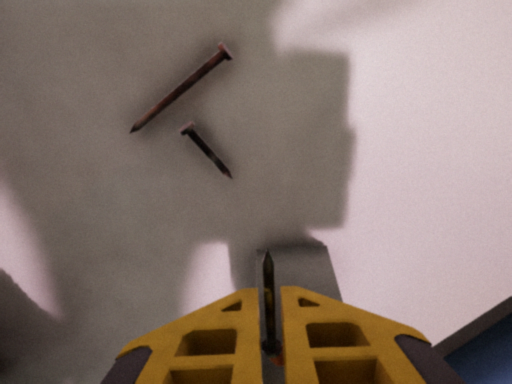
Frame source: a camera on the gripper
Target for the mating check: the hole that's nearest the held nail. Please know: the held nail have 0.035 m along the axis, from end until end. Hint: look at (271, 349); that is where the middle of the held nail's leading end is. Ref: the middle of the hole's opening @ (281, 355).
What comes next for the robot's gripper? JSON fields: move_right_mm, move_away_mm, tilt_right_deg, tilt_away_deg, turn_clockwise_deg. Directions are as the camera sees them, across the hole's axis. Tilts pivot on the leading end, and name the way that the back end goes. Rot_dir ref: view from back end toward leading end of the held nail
{"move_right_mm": 2.7, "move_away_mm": 1.9, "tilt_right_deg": -1, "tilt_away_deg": -4, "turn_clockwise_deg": 0}
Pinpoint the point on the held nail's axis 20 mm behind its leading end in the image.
(269, 295)
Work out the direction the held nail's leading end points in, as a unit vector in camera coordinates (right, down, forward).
[0.05, 0.90, 0.44]
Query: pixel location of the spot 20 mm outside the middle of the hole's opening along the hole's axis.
(278, 308)
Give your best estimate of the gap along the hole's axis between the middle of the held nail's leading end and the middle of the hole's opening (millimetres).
6
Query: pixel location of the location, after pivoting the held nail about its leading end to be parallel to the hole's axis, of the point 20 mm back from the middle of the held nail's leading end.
(267, 299)
